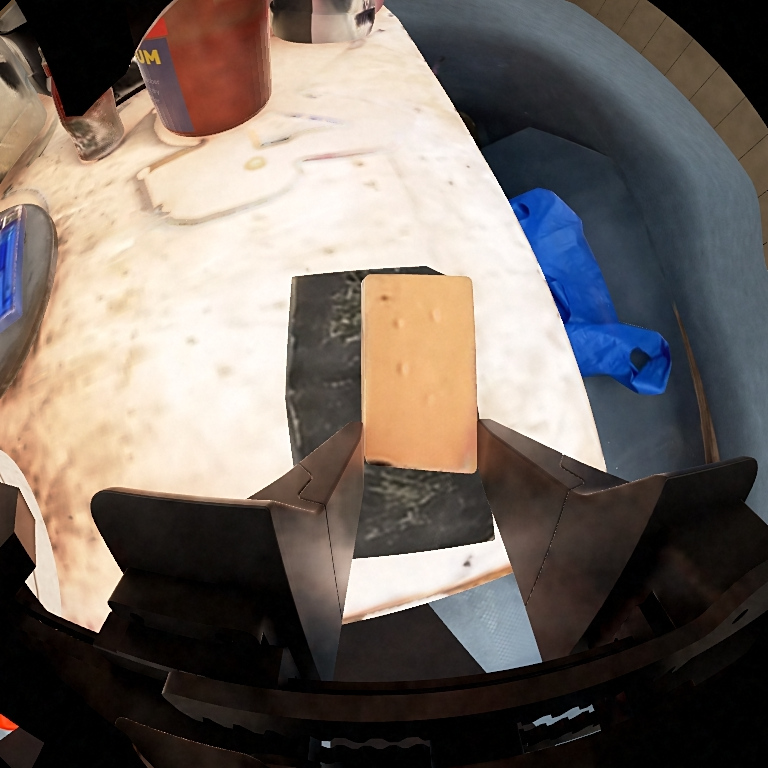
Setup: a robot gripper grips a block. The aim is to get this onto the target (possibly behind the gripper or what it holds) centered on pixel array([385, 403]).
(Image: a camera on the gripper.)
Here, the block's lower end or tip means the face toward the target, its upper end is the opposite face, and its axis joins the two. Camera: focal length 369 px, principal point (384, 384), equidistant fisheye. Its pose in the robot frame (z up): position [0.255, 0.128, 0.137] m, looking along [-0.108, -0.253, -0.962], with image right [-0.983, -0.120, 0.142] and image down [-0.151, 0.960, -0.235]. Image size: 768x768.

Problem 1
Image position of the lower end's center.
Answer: (413, 368)
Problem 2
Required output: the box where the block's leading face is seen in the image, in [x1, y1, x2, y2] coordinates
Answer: [361, 279, 464, 460]
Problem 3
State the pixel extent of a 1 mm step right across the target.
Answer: 2.8
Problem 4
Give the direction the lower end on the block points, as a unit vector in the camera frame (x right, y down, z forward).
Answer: [-0.07, 0.08, 0.99]
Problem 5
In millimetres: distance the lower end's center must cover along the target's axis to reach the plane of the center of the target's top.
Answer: Unclear from nearly end-on: about 9 to 22 mm. A side view would help.
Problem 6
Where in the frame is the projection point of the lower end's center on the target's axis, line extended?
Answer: (390, 396)
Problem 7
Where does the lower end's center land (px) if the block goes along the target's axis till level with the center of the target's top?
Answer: (406, 376)
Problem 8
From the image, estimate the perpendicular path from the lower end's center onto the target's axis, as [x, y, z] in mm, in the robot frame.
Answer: [6.6, 10.7, 0.0]
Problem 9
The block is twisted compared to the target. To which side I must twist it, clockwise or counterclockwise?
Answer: Counterclockwise
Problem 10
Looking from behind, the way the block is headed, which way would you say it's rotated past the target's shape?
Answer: Clockwise.
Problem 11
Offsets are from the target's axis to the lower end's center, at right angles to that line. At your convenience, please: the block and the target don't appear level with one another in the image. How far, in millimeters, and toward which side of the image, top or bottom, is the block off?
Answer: Toward the top, 9.8 mm
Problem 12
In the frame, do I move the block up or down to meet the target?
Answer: down
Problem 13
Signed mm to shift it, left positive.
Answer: 7.8 mm
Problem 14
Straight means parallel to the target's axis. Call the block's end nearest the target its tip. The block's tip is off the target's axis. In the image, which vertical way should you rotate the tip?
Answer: Down
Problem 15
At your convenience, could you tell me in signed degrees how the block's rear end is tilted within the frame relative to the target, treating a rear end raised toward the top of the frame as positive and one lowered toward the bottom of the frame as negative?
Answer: -9°
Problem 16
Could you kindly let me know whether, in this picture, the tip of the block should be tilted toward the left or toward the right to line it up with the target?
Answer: The tip should be tilted toward the left.
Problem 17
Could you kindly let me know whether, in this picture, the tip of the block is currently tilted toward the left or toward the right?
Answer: The tip is tilted toward the right.
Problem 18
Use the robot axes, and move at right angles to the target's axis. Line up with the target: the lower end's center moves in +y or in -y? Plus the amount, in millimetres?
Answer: +y, 10.7 mm
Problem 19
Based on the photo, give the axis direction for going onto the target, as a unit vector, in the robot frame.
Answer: [0.00, 0.00, -1.00]
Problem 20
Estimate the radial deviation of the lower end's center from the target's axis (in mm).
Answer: 12.6 mm
